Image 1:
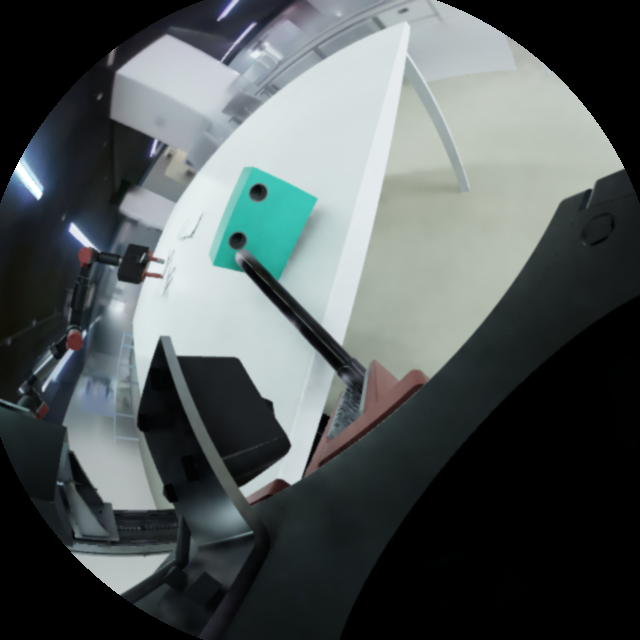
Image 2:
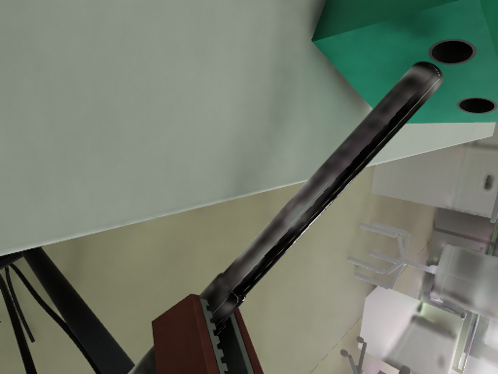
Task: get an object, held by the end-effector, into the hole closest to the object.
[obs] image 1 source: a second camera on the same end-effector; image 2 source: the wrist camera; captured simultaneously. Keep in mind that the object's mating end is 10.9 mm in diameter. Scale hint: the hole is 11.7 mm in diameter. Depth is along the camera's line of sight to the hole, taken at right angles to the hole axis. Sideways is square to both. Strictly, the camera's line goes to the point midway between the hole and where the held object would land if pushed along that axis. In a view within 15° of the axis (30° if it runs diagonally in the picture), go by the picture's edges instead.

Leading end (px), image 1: (240, 254)
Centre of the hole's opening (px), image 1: (237, 240)
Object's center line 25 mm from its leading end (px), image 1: (261, 277)
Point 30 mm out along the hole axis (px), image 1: (249, 255)
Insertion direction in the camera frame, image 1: [-0.52, -0.55, 0.66]
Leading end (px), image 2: (430, 71)
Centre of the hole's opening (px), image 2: (451, 52)
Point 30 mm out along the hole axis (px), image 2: (425, 134)
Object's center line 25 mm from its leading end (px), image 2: (376, 130)
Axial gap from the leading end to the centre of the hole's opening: 11 mm
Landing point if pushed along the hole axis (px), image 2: (439, 42)
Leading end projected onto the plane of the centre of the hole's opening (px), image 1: (236, 249)

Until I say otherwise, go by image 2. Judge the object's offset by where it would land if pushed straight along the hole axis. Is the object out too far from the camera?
No

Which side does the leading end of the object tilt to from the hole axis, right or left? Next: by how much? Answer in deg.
24° right

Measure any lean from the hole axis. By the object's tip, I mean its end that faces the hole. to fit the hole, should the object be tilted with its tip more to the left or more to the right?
left

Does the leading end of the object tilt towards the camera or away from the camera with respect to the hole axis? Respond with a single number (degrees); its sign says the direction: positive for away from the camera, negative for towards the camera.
0
